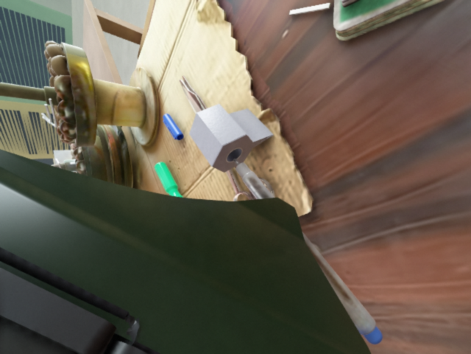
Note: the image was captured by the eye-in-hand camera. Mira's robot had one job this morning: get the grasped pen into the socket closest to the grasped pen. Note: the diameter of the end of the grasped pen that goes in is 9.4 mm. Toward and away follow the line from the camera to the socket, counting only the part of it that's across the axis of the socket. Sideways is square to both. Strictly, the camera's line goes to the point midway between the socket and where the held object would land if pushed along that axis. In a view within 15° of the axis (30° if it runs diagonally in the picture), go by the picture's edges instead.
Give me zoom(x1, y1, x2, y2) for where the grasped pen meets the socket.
zoom(200, 110, 300, 210)
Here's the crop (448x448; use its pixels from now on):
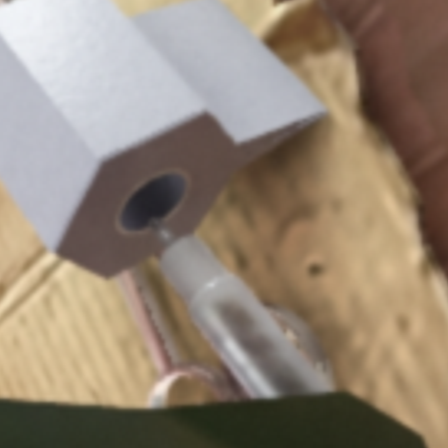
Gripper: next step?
Shift the grasped pen 2 mm right and 4 mm to the far side. Then slide it straight in.
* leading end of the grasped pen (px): [151, 219]
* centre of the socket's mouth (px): [153, 203]
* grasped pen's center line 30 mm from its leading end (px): [266, 364]
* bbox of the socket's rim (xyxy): [119, 172, 186, 231]
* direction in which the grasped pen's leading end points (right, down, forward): [-0.55, -0.73, 0.41]
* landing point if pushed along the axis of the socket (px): [136, 199]
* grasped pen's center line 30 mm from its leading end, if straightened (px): [266, 364]
